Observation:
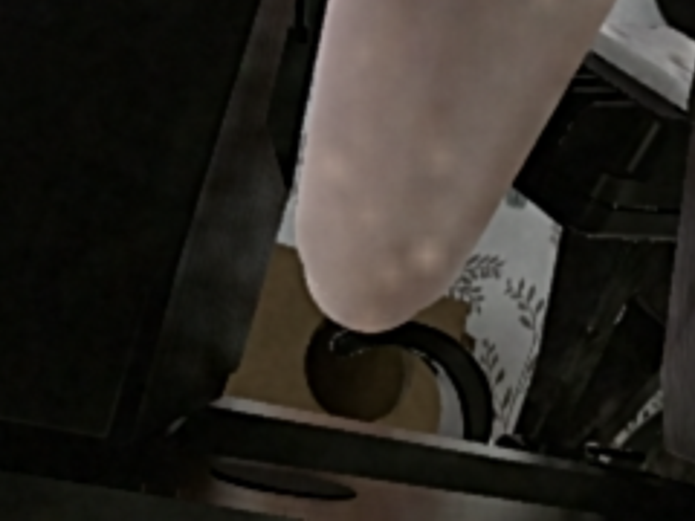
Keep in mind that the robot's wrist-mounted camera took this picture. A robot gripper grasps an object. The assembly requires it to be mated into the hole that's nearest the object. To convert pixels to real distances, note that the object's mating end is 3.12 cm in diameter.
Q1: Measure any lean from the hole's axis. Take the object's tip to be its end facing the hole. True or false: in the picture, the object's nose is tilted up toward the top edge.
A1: False
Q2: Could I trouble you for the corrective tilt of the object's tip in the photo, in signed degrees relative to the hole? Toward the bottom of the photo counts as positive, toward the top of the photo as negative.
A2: -6°
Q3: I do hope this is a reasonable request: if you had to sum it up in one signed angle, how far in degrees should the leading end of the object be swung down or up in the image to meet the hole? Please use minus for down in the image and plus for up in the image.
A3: +6°
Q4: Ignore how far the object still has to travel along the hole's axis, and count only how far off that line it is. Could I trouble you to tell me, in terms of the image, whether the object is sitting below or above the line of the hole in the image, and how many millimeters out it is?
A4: Below, 9.3 mm
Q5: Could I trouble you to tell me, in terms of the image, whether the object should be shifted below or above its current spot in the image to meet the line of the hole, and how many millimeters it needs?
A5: Above, 9.3 mm
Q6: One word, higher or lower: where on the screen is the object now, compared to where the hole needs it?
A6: lower
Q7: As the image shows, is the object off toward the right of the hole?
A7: No
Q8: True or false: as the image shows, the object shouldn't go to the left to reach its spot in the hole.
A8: True
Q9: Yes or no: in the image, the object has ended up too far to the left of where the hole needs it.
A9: Yes
